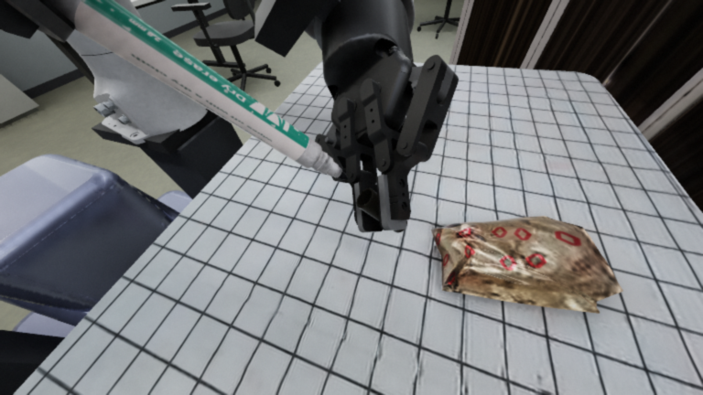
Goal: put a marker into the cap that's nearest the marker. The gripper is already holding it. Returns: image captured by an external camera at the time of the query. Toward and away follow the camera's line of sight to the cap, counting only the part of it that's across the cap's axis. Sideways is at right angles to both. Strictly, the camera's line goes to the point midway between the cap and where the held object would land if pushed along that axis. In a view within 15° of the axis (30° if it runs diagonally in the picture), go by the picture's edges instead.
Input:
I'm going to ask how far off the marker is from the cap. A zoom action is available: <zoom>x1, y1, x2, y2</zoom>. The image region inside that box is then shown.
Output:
<zoom>300, 130, 400, 230</zoom>
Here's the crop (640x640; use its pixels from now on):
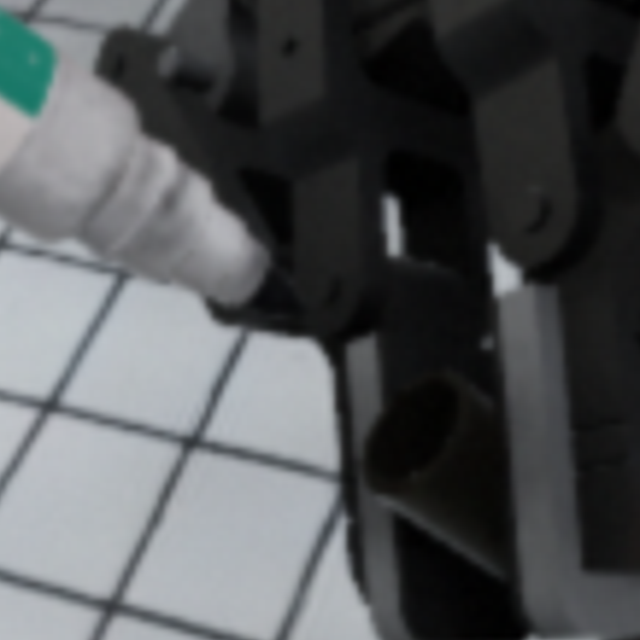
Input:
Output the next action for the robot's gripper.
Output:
Swing the marker's tail end 5° toward the top of the picture and 4° to the far side, pivoting on its leading end. Move the marker 2.8 mm toward the bottom of the picture and 2.3 mm to the near side. Then guide it straight in.
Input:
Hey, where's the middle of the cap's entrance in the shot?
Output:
(412, 430)
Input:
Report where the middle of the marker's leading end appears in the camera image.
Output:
(303, 313)
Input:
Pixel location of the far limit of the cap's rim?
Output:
(387, 410)
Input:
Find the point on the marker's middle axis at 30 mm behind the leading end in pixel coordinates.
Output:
(66, 160)
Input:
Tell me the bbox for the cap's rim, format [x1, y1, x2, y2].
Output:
[368, 380, 458, 482]
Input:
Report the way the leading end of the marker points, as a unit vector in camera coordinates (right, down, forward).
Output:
[0.71, 0.42, 0.56]
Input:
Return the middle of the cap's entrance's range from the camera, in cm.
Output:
15.5 cm
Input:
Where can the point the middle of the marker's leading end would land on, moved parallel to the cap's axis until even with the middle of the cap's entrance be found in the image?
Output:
(419, 403)
